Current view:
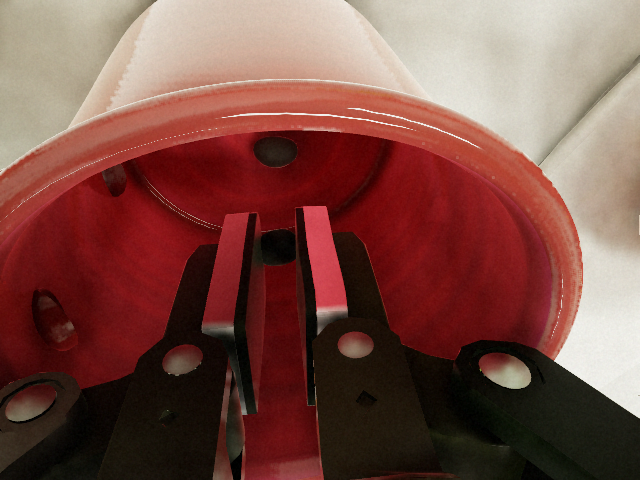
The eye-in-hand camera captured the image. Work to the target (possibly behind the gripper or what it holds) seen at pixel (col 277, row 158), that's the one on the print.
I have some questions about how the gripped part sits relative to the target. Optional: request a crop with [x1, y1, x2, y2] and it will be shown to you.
[180, 100, 380, 300]
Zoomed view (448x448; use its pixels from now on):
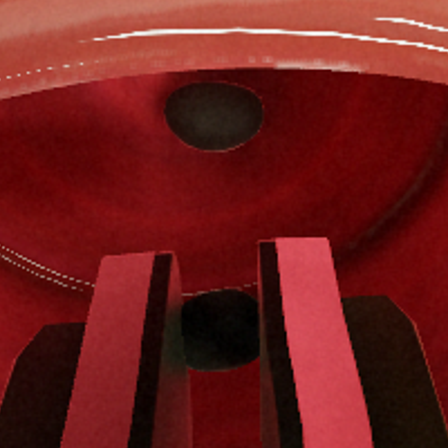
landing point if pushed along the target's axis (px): (199, 148)
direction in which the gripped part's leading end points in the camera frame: [-0.14, -0.67, 0.73]
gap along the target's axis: 32.3 mm
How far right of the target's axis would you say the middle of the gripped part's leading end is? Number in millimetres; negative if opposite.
-2.5
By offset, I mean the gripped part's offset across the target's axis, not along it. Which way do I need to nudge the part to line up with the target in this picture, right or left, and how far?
Right, 2.5 mm
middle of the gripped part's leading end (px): (219, 317)
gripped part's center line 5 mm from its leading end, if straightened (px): (223, 350)
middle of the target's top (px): (218, 130)
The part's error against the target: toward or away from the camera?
Away
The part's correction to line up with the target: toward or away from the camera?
Toward
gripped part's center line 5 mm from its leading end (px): (223, 351)
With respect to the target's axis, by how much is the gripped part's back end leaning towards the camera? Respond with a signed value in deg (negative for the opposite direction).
-2
